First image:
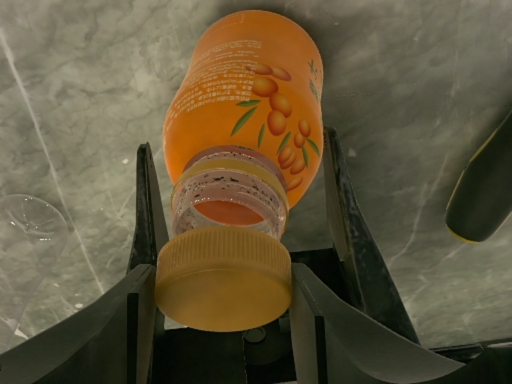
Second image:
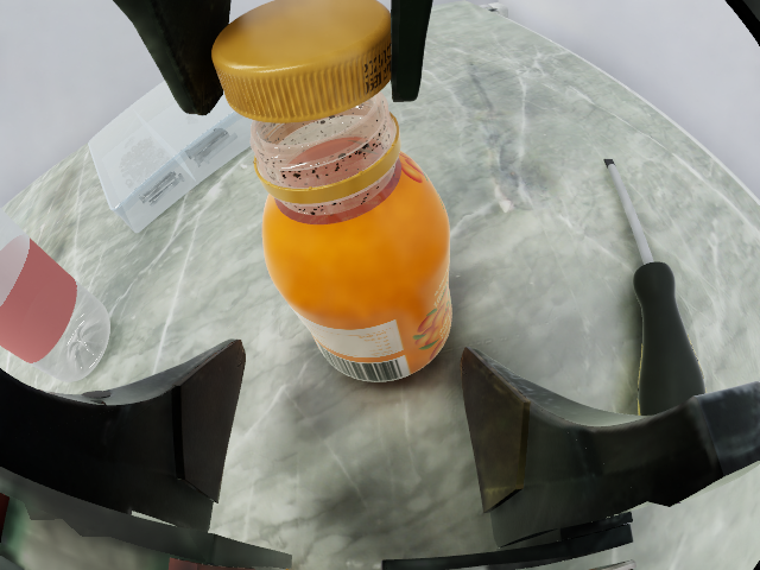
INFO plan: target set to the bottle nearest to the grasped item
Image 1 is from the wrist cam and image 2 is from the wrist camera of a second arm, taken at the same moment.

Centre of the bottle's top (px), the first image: (224, 236)
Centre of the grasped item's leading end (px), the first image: (224, 265)
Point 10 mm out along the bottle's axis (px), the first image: (219, 260)
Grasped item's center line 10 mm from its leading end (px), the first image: (224, 294)
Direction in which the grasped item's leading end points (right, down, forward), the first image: [-0.03, -0.75, 0.66]
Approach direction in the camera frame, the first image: [0.10, -0.66, 0.75]
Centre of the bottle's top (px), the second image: (313, 107)
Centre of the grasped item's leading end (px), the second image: (308, 68)
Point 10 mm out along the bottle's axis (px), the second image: (303, 73)
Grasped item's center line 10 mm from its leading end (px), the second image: (301, 32)
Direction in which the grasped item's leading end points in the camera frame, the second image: [0.04, 0.42, 0.90]
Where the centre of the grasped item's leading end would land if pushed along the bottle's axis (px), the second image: (320, 107)
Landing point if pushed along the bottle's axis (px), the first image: (229, 238)

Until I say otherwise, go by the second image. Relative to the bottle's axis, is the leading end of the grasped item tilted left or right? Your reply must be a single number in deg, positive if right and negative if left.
-4

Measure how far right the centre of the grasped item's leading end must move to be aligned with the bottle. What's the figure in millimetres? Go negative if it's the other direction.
-2

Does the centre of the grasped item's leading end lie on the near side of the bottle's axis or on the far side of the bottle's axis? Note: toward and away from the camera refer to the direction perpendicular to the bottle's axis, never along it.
Near side

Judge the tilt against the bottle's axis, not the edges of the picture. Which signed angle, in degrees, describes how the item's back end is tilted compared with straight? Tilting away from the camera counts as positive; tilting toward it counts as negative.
-9°

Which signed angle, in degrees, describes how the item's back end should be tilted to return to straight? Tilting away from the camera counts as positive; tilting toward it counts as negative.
+9°

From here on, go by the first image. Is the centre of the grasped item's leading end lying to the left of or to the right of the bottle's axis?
Right

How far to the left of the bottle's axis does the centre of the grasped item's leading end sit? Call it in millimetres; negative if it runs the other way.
-2
